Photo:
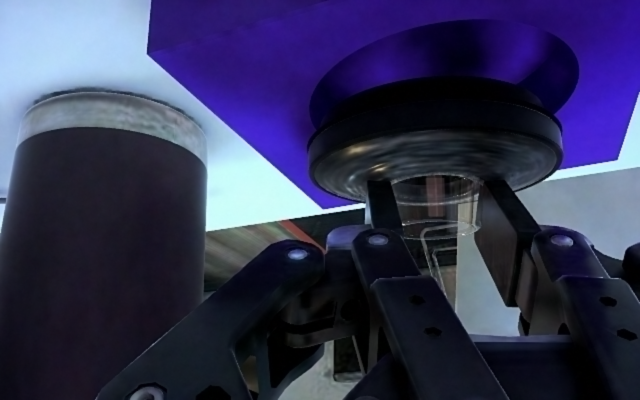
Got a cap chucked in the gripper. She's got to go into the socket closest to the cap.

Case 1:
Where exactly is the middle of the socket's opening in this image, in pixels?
(438, 105)
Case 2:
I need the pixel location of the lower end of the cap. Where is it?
(428, 128)
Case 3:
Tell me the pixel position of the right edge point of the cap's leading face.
(543, 117)
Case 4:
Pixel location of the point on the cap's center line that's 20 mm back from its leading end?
(431, 188)
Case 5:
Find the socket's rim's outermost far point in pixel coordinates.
(444, 158)
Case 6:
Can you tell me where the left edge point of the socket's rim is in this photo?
(313, 126)
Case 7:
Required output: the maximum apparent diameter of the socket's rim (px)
273
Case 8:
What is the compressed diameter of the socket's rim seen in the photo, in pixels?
134
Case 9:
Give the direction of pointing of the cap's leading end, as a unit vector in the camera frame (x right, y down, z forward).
[0.00, -0.96, 0.27]
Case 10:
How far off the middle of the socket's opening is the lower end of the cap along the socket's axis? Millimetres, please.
6 mm
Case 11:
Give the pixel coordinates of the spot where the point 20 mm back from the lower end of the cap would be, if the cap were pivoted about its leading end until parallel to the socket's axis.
(435, 186)
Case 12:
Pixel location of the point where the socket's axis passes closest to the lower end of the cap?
(440, 121)
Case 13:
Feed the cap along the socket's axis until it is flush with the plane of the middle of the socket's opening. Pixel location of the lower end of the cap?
(426, 113)
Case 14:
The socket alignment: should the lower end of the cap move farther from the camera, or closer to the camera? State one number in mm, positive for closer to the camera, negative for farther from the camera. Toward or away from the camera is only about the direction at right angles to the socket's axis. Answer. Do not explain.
+3
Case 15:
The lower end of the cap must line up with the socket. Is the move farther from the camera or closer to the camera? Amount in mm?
3 mm closer
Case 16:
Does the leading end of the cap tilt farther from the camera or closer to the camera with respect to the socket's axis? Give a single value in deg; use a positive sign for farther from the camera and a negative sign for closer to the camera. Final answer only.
-4
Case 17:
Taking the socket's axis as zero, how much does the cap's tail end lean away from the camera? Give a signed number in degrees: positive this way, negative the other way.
+4
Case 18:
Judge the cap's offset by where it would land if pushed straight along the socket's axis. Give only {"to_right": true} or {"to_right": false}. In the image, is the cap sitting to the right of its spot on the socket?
{"to_right": false}
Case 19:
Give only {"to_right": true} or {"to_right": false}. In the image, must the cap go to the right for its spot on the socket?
{"to_right": true}
